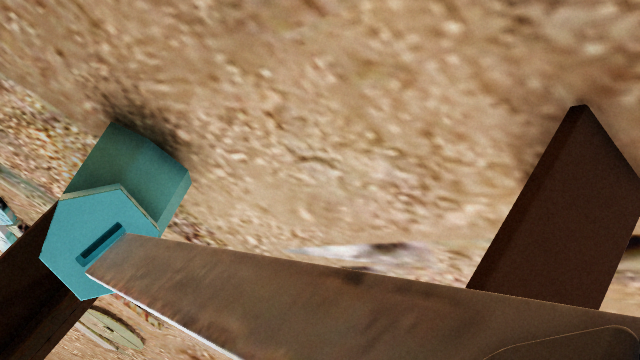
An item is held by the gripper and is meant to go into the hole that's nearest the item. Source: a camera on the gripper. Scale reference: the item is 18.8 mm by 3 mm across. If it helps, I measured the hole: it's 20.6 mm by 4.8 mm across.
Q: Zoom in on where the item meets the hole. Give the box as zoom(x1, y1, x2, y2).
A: zoom(30, 180, 210, 360)
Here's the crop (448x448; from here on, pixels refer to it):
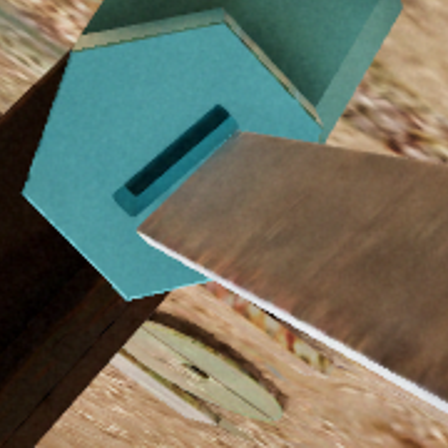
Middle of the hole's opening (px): [176, 160]
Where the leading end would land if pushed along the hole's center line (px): [193, 151]

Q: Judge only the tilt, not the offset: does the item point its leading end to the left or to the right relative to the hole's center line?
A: Left

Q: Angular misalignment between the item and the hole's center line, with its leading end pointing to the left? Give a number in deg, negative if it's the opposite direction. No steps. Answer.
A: 10
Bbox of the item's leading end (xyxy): [134, 128, 253, 245]

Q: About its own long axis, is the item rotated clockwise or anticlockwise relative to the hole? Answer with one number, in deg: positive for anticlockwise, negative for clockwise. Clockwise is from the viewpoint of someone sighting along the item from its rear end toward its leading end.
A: 2

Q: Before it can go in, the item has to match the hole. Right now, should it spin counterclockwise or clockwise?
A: clockwise
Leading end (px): [194, 186]
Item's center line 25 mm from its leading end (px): [230, 198]

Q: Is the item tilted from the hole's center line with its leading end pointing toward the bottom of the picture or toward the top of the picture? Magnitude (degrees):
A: 6° down
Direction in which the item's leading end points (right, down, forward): [-0.43, 0.03, 0.90]

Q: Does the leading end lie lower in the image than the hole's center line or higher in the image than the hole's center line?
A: Higher

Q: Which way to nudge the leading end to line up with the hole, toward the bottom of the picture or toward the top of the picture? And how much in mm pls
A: 1 mm down

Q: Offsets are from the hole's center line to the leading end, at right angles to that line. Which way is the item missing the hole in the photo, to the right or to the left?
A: It's missing it to the right.
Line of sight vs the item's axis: 10°

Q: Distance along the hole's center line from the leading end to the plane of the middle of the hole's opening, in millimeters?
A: Unclear when looking along the axis: roughly 5 to 35 mm. A side view would help.
